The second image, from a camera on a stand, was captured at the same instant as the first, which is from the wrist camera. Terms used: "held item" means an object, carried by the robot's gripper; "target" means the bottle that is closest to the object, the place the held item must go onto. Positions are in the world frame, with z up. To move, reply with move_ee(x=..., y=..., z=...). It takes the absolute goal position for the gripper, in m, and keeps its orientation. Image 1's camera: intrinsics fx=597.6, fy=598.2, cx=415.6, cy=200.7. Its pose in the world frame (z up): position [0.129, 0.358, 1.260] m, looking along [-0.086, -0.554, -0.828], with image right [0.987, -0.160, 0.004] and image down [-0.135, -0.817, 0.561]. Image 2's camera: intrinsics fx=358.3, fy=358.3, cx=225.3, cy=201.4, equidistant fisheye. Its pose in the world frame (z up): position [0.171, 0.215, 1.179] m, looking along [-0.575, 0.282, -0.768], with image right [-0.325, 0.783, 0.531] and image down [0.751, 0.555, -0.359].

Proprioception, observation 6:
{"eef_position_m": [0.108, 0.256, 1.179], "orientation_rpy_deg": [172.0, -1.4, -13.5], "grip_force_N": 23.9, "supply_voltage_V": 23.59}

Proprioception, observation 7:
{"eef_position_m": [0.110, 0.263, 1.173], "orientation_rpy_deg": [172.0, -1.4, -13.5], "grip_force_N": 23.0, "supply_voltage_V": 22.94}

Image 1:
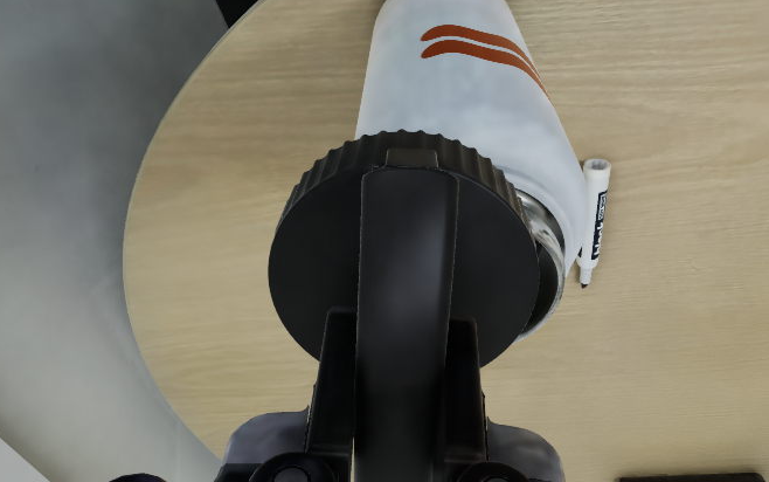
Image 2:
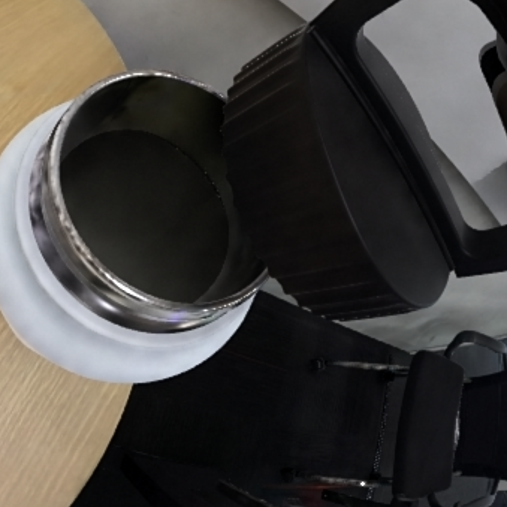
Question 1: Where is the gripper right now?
[0.110, 0.263, 1.173]

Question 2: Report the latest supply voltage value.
22.94 V

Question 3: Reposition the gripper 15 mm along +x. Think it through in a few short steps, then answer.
Now at [0.110, 0.263, 1.173]
Move by [0.015, 0.000, 0.000]
x: 0.110 + 0.015 = 0.125
y: 0.263 + 0.000 = 0.263
z: 1.173 + 0.000 = 1.173
So: move_ee(x=0.125, y=0.263, z=1.173)
